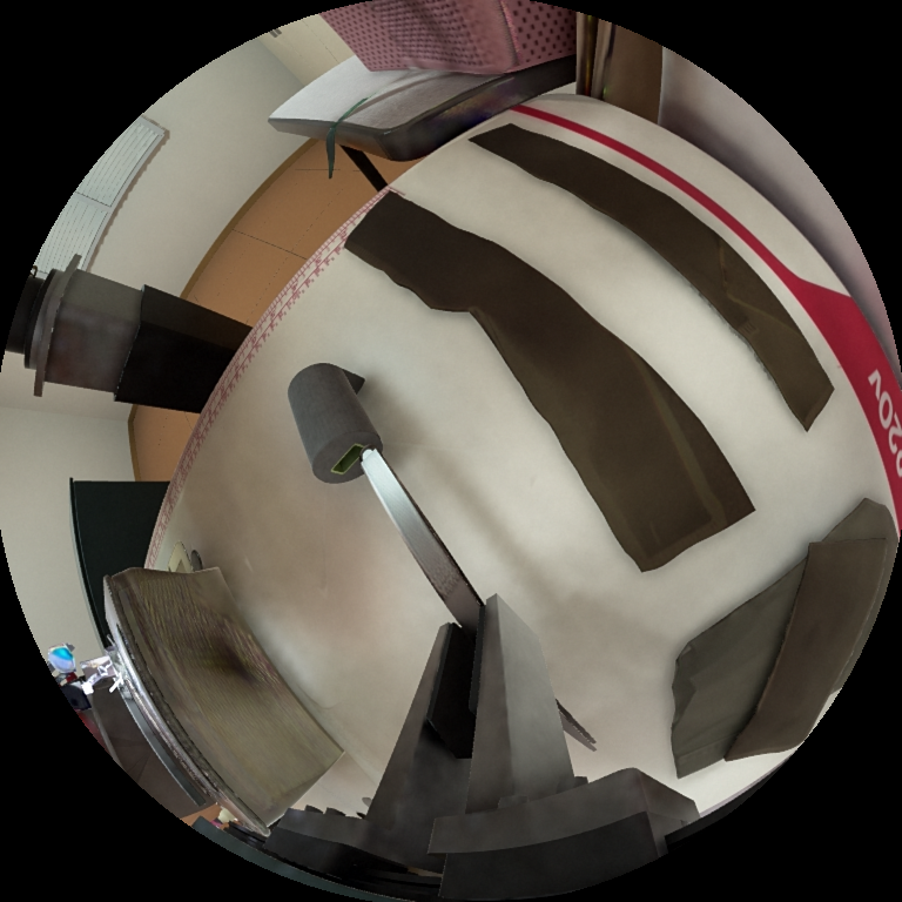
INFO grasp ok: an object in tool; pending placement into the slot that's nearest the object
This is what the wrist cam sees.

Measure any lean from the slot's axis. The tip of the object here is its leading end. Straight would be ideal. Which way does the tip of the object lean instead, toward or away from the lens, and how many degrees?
Toward the lens, 8°

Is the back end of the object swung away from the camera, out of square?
Yes

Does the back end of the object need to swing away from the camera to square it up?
No

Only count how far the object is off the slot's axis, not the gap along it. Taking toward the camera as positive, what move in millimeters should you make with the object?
-4.5 mm

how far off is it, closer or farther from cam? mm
closer, 4.5 mm

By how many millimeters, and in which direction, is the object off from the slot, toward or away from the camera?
4.5 mm toward the camera

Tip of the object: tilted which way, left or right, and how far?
4° to the left

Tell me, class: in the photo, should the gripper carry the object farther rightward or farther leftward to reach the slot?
It should carry it farther leftward.

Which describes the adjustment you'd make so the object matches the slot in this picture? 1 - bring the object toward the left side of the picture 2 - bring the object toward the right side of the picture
1

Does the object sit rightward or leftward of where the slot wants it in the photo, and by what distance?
Rightward, 7.2 mm
